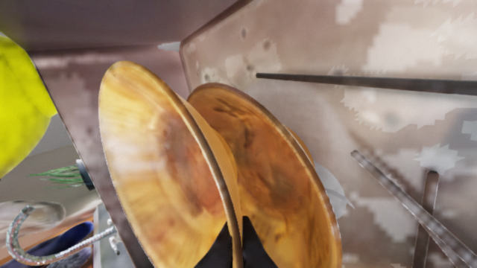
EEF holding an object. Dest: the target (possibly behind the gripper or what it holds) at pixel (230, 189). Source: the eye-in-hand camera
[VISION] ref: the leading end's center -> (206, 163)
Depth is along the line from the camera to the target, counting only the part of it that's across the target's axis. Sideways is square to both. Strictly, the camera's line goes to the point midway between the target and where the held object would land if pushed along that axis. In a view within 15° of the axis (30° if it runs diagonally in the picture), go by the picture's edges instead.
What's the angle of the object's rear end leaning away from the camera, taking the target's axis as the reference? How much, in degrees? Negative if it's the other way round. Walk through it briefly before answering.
If it were straight, the object would be seen about 69° from end-on
It's seen about 55° from end-on
Its rear end leans 69 - 55 = 14° toward the camera, so its leading end points away from the camera
Answer: -14
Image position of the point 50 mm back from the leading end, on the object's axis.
(155, 187)
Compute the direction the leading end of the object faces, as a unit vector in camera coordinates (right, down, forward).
[0.63, -0.24, 0.74]
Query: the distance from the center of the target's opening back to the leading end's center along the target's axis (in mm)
11.4 mm
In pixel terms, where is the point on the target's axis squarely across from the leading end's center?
(221, 195)
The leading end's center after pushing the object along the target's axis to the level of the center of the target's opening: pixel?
(216, 158)
